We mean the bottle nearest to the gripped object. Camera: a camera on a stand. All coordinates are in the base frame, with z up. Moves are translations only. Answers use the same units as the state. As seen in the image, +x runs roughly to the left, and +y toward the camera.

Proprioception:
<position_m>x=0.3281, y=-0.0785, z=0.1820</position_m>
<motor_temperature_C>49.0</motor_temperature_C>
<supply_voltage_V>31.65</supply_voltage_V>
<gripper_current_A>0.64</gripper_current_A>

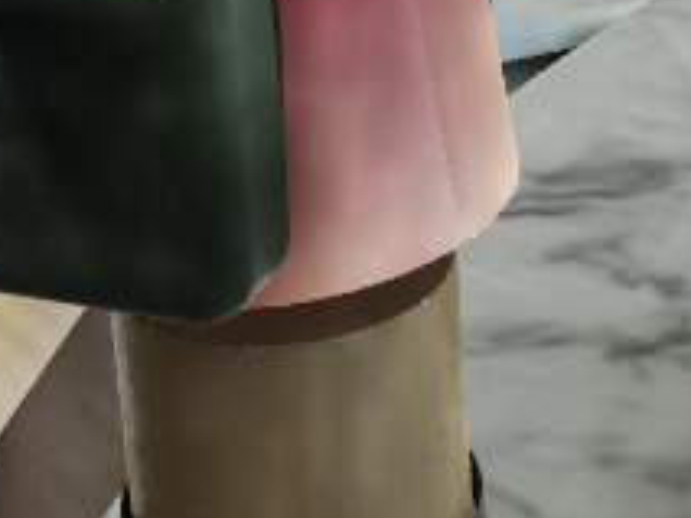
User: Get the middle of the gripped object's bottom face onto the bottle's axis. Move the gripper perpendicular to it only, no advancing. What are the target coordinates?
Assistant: x=0.3305, y=-0.0805, z=0.1820
